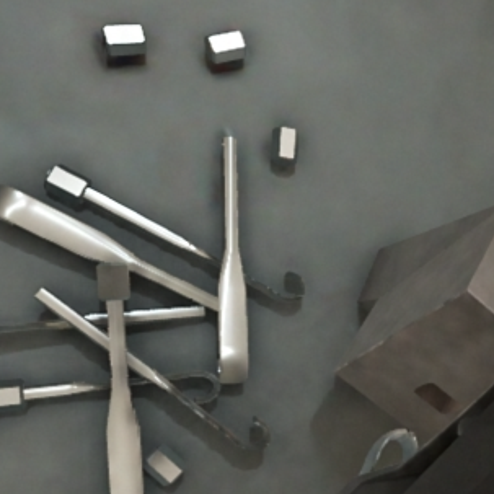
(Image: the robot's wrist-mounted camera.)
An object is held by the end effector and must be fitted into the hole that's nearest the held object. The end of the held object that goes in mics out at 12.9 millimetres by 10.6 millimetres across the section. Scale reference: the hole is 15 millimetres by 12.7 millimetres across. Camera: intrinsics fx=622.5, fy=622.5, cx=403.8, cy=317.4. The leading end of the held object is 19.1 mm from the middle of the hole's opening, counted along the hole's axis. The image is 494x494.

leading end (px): (404, 433)
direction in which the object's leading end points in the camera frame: [0.43, -0.75, 0.50]
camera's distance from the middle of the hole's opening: 21.2 cm
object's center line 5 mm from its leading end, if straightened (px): (397, 446)
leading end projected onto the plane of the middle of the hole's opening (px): (428, 386)

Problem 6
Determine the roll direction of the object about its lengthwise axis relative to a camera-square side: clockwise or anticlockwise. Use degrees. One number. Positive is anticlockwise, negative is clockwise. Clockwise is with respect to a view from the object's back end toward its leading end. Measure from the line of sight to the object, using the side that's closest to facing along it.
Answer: -12

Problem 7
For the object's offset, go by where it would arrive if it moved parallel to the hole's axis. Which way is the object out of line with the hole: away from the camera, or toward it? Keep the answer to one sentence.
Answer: It is out of line toward the camera.

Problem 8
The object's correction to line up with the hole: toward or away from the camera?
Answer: Away
